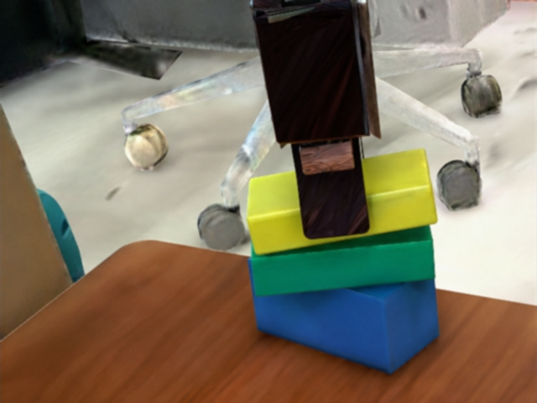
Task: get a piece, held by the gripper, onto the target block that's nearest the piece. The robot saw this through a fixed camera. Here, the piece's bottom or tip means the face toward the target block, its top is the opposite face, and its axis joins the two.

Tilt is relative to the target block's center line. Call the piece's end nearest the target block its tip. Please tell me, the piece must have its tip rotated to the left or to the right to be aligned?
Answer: To the left.
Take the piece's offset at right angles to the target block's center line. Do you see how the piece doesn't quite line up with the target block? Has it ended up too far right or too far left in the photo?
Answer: It's ended up too far right.
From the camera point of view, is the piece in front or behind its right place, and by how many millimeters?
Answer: In front, 4.6 mm
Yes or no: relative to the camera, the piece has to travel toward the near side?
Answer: No
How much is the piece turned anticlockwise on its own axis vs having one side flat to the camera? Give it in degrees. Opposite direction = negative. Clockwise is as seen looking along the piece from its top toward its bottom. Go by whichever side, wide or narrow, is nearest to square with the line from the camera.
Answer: -4
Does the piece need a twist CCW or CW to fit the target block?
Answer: It needs a 2° twist CCW.
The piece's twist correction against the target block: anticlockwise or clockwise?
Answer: The twist correction is anticlockwise.
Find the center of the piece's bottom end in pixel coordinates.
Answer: (345, 220)
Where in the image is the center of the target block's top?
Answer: (339, 230)
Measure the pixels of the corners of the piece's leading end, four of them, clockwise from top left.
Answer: (258, 216), (432, 185), (438, 225), (255, 257)
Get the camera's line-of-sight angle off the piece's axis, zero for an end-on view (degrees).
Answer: 63
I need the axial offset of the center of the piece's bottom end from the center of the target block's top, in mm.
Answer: 5.6
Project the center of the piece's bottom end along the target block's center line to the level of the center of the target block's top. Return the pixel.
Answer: (347, 235)
